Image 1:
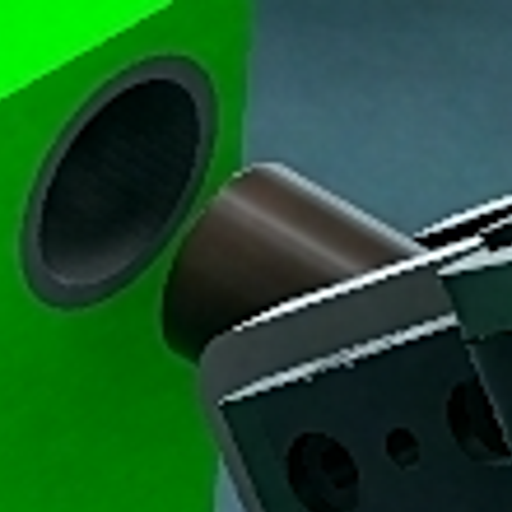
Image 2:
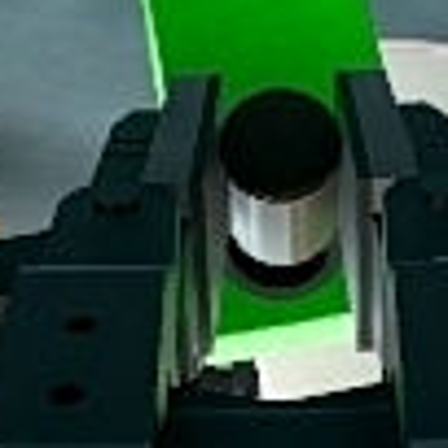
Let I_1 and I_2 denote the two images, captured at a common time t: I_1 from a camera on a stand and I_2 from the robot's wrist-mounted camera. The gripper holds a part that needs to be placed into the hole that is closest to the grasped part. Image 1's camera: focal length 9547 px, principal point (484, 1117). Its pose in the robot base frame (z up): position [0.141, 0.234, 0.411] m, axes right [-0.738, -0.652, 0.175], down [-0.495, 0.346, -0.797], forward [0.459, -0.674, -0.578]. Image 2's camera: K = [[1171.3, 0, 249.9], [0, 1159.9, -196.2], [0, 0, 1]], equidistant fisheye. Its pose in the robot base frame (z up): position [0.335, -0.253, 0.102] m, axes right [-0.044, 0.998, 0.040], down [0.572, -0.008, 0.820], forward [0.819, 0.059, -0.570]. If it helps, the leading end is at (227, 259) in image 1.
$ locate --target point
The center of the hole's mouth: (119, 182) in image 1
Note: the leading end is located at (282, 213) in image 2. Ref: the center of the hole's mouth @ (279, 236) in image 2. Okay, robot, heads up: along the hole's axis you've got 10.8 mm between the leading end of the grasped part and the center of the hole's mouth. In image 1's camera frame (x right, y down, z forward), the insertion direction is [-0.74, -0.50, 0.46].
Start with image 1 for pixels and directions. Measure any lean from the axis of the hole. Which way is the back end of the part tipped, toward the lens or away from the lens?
Away from the lens
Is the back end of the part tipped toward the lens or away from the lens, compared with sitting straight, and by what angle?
Away from the lens, 3.8°
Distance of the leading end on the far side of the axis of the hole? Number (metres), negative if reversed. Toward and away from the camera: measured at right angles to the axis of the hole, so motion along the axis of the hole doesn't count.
0.001
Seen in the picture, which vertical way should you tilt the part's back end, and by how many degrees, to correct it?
Down, 2.4°
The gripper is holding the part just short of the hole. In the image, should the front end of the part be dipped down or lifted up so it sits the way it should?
up
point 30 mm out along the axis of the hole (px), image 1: (423, 372)
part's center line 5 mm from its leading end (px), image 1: (281, 289)
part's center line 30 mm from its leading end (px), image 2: (280, 152)
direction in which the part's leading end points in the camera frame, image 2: [0.03, 0.57, 0.82]
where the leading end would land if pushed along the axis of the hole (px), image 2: (277, 231)
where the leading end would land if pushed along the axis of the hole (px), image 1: (119, 192)
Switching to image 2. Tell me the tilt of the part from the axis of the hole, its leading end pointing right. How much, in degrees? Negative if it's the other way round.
4.5
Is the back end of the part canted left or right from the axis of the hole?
left
